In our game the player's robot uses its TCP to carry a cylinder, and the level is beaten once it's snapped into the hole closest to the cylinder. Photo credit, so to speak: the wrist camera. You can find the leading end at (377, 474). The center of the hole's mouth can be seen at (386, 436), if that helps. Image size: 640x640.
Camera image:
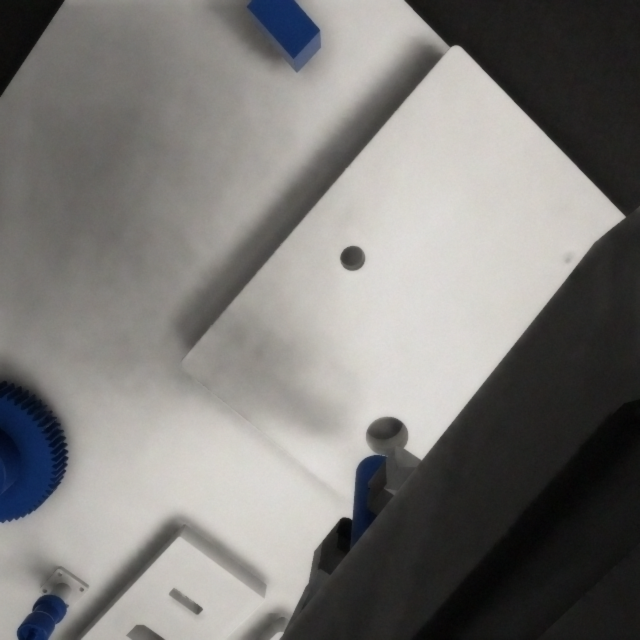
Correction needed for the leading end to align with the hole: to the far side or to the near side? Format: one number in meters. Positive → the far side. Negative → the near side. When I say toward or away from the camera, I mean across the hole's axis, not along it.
-0.0031
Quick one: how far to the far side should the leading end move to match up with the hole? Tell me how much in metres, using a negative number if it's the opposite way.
-0.0031
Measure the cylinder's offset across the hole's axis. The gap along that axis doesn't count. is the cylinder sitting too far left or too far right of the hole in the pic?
too far left
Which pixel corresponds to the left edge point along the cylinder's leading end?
(356, 478)
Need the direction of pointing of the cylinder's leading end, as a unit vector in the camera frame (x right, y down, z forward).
[0.11, -0.18, 0.98]
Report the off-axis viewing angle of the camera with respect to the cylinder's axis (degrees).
28.0 degrees
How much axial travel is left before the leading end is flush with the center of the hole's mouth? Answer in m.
0.0210 m
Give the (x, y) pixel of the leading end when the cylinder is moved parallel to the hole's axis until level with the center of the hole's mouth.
(372, 446)
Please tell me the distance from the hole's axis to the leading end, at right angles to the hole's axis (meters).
0.0071 m
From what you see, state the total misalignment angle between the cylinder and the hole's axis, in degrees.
6.1 degrees
